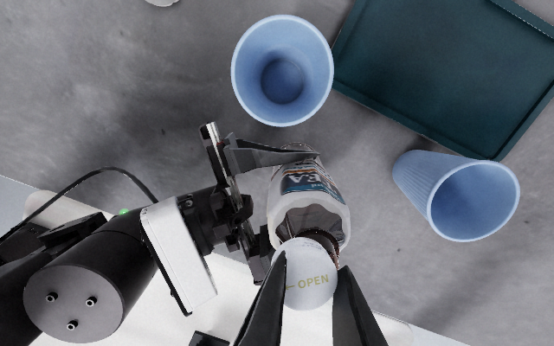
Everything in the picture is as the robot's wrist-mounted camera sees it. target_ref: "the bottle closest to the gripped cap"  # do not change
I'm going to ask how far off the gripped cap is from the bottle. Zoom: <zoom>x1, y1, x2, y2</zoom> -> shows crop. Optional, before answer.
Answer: <zoom>220, 180, 370, 330</zoom>
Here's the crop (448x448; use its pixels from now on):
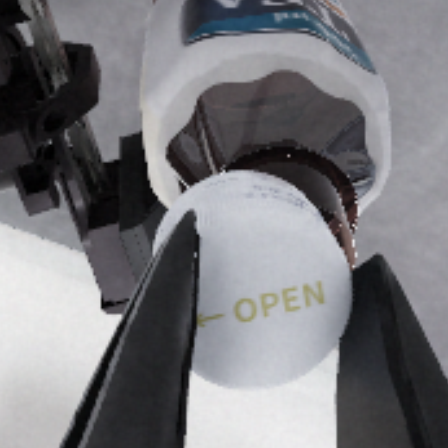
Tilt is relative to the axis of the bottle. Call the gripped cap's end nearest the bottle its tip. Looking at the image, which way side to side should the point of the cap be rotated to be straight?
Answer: Right
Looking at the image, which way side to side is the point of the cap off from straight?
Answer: Left
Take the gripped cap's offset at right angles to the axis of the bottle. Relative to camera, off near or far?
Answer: Near
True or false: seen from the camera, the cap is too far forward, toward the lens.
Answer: True
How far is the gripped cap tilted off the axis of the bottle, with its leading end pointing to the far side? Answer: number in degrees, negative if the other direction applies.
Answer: 9
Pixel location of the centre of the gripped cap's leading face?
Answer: (239, 253)
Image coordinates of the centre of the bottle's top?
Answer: (289, 259)
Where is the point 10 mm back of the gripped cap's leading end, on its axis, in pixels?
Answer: (251, 285)
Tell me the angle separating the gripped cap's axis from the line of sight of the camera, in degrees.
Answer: 30
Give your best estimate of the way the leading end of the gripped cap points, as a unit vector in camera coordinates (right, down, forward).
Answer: [-0.09, -0.12, 0.99]
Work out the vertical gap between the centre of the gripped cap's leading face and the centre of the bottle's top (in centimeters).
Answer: 0.7
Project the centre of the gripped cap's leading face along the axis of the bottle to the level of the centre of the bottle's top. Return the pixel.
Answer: (236, 227)
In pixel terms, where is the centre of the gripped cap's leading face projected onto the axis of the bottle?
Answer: (294, 286)
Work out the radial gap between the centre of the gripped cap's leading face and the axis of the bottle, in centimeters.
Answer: 1.2
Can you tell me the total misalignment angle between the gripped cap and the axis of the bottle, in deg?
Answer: 12
